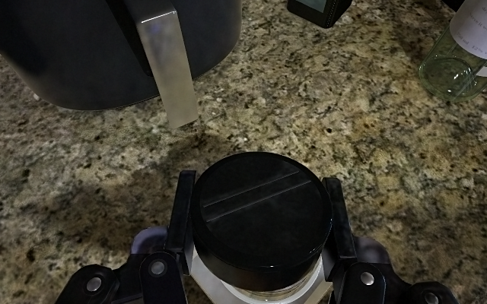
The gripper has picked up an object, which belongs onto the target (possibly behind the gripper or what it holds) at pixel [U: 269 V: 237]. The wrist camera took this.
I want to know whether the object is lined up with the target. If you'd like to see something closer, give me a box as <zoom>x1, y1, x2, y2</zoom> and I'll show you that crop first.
<zoom>180, 74, 410, 304</zoom>
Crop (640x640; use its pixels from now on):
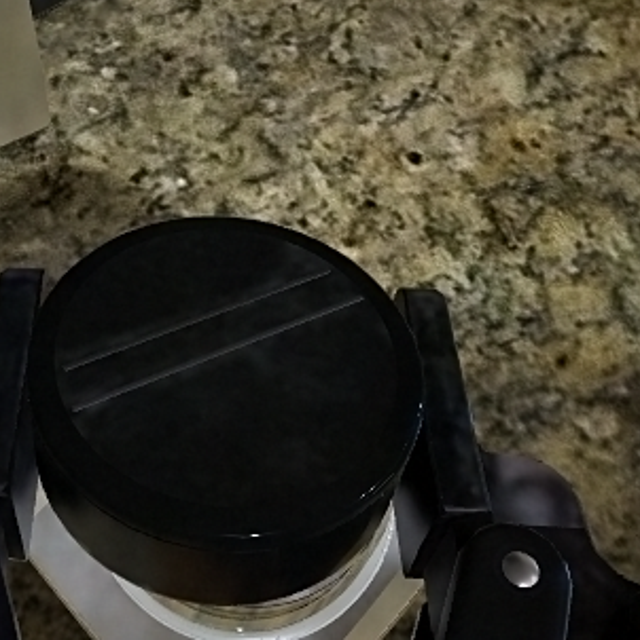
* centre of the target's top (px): [248, 455]
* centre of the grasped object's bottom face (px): [215, 427]
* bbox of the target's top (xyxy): [99, 316, 397, 616]
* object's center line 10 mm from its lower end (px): [220, 389]
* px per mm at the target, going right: 6.1
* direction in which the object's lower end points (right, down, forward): [-0.04, 0.71, 0.70]
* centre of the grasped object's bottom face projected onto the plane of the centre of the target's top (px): [211, 447]
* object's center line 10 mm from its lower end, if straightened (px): [219, 408]
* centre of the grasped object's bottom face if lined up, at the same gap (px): [255, 435]
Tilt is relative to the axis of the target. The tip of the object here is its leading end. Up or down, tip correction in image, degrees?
Up 17°
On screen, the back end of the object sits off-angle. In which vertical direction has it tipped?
Up
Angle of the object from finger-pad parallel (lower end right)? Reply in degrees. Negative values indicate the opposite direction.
0
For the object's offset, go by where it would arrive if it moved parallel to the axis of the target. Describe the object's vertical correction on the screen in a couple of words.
Move it down
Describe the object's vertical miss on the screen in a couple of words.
Too far up
